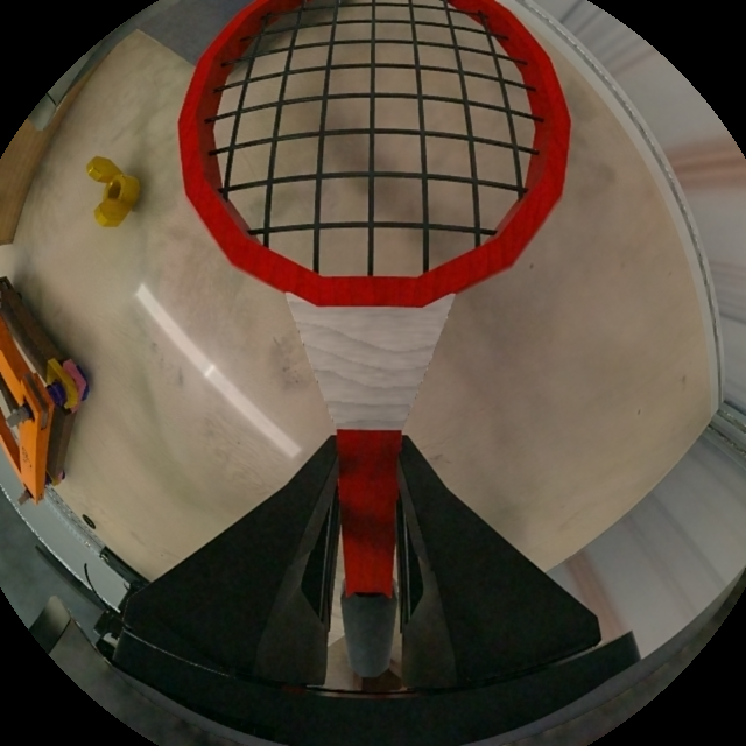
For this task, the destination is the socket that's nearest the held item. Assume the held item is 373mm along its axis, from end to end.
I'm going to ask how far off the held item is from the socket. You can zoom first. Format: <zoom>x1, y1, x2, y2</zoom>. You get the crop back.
<zoom>290, 580, 420, 710</zoom>
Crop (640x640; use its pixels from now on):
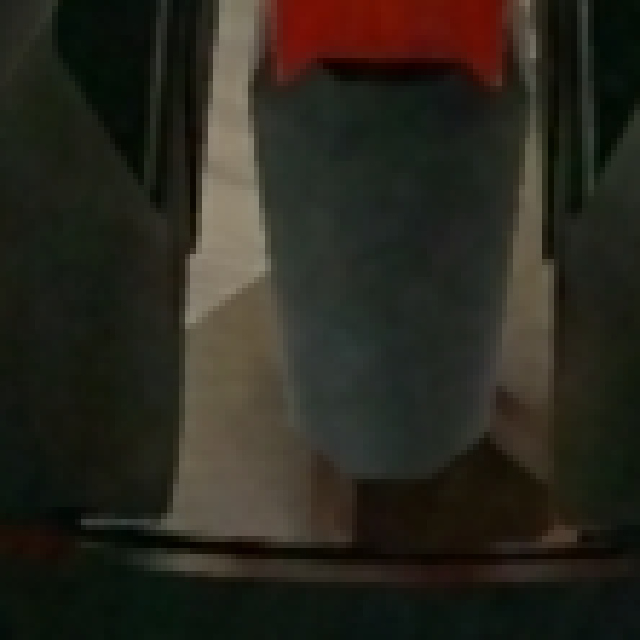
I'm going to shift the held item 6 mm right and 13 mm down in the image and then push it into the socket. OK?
No. Swing the held item's tail end 3.4° left and 8.0° down in the image, pivoting on its leading end. Then make that move, and slide it straight in.
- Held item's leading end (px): (390, 399)
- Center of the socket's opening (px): (445, 493)
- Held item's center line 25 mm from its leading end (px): (390, 326)
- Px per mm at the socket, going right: 8.2
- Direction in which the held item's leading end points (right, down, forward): [-0.01, 0.98, 0.21]
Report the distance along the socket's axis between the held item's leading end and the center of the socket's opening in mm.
Can't tell exactly when looking along the axis: roughly 0 to 12 mm. A side view would settle it.
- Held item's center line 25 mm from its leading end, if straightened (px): (376, 351)
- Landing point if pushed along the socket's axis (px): (393, 408)
